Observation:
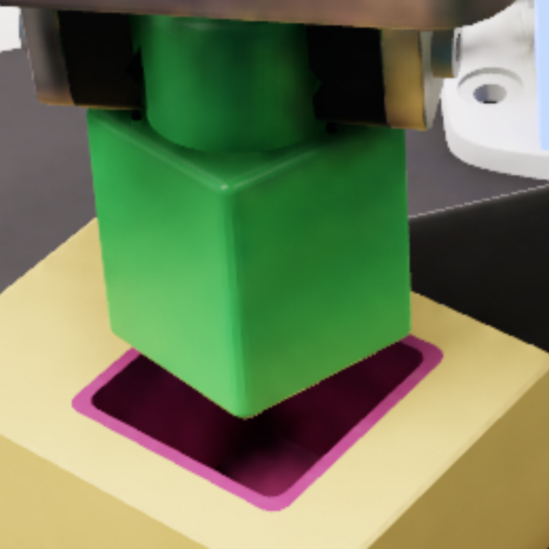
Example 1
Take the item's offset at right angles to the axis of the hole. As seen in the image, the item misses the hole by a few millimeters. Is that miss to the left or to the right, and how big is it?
To the right, 1.1 mm

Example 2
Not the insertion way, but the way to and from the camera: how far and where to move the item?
2.7 mm closer to the camera

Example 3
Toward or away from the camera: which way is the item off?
Away from the camera

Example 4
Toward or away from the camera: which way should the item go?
Toward the camera

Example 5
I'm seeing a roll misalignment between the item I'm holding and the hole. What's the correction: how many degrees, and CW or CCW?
11° CCW

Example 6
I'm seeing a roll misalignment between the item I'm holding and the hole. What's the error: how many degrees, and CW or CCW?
11° CW

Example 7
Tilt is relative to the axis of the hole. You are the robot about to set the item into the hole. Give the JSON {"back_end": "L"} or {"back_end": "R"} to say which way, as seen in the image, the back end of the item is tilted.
{"back_end": "R"}

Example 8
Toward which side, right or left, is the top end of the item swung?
right

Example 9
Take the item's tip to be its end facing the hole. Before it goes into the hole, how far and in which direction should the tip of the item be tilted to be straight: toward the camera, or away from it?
8° away from the camera

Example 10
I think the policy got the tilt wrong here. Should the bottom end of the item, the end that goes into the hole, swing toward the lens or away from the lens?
away
